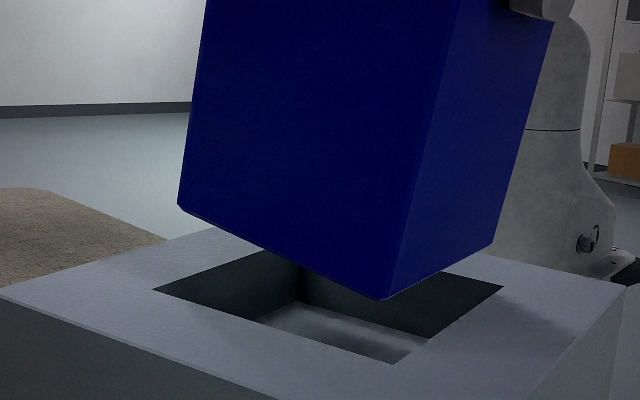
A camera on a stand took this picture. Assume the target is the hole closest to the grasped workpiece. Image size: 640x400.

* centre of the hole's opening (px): [336, 288]
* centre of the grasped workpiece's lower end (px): [340, 228]
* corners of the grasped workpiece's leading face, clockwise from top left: [172, 208], [313, 174], [494, 246], [380, 306]
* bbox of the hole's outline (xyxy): [149, 237, 505, 365]
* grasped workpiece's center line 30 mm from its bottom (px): [374, 71]
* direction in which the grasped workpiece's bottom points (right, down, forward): [-0.19, 0.93, 0.32]
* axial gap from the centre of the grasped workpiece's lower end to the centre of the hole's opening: 12 mm
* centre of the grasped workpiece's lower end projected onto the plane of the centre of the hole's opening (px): [335, 287]
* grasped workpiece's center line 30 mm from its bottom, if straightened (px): [353, 66]
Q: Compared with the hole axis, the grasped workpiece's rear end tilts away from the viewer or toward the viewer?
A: toward
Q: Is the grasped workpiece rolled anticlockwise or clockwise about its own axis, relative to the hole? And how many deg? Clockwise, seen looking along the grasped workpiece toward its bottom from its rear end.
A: clockwise, 2 degrees
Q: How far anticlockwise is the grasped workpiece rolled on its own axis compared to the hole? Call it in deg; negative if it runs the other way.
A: -2
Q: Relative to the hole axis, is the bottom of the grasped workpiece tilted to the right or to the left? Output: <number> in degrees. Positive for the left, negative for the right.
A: +7
